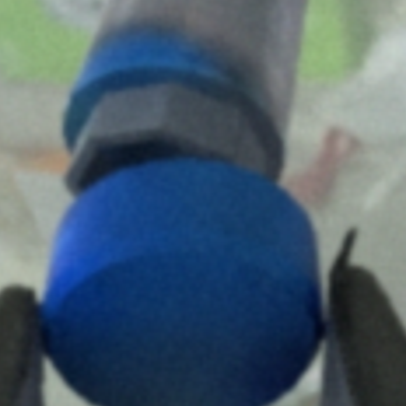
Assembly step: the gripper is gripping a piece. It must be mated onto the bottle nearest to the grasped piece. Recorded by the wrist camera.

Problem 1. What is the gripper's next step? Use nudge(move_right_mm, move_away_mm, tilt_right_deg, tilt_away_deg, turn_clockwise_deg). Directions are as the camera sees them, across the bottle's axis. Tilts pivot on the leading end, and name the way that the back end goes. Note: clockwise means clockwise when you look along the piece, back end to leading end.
nudge(-4.0, 2.5, -8, 9, 0)
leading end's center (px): [186, 257]
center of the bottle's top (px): [159, 195]
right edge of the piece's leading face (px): [315, 273]
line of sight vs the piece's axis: 48°
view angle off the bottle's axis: 54°
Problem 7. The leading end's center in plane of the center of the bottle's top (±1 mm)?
no
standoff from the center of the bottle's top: 8.1 mm
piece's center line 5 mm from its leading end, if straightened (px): [176, 303]
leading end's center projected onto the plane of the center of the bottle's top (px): [200, 190]
